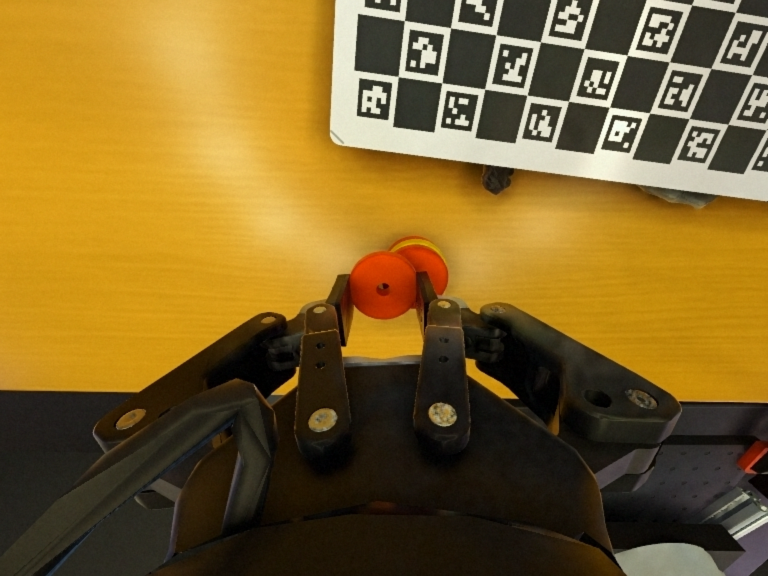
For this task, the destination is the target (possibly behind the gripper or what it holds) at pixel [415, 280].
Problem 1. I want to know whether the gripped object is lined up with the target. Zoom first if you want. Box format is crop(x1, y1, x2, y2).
crop(230, 120, 480, 370)
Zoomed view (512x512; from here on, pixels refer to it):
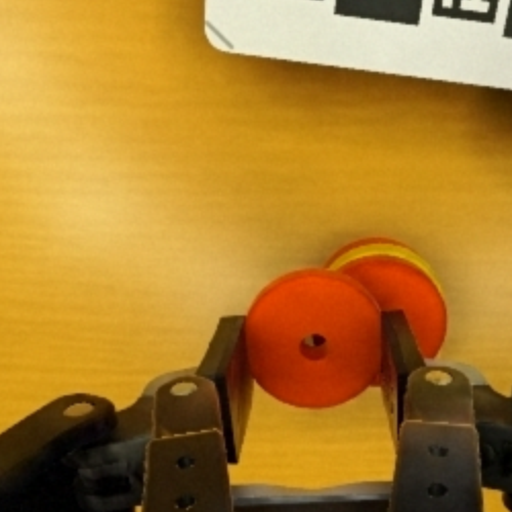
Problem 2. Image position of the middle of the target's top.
(379, 328)
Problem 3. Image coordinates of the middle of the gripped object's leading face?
(314, 333)
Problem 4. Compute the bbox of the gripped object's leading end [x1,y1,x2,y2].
[244, 267, 383, 394]
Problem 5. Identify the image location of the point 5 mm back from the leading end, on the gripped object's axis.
(314, 341)
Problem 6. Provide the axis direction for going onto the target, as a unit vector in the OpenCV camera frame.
[0.00, -0.43, 0.90]
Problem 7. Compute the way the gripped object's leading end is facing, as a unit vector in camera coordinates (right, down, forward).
[0.00, -0.42, 0.91]
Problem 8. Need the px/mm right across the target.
3.6
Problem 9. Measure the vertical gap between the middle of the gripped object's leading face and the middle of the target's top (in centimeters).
0.27
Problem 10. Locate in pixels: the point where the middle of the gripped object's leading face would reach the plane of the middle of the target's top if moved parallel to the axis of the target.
(314, 329)
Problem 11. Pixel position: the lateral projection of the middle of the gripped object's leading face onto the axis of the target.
(380, 332)
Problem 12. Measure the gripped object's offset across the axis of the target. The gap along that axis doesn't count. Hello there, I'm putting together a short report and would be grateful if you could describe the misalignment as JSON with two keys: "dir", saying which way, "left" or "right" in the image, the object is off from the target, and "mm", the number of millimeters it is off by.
{"dir": "left", "mm": 17.8}
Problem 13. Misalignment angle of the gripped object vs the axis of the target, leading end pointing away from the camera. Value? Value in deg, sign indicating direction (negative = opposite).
+1
